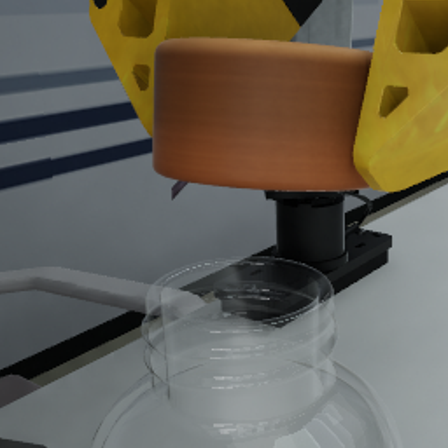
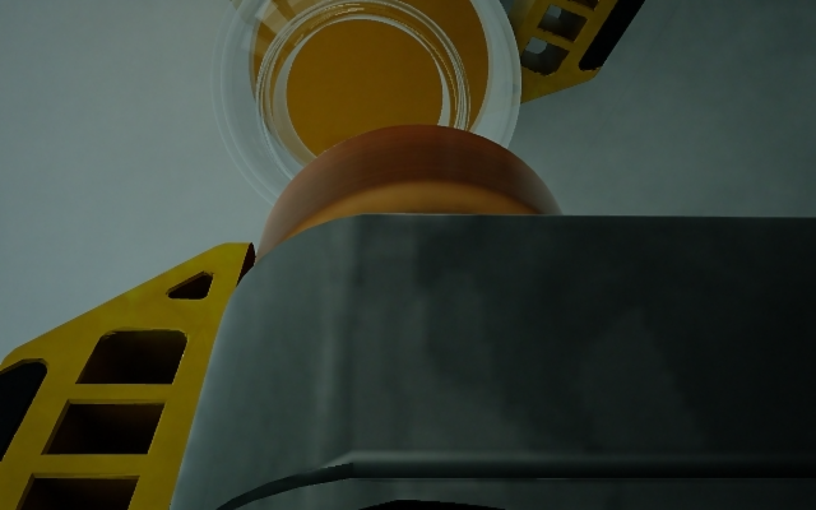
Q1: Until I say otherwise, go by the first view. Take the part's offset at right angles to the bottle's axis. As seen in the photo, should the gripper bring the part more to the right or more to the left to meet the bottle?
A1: It should bring it more to the left.
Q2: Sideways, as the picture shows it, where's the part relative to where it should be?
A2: Too far right
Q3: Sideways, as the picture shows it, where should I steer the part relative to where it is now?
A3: Further left
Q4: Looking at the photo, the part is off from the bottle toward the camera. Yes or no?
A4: No
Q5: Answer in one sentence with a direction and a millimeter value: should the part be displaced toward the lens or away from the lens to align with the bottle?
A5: It should be displaced 23.9 mm toward the lens.
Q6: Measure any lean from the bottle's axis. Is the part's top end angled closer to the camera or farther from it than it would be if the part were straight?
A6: It's angled farther from the camera.
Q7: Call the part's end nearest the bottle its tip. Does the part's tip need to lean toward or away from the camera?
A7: It needs to lean away from the camera.
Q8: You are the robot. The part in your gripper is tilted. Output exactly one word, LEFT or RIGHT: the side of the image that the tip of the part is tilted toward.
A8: LEFT
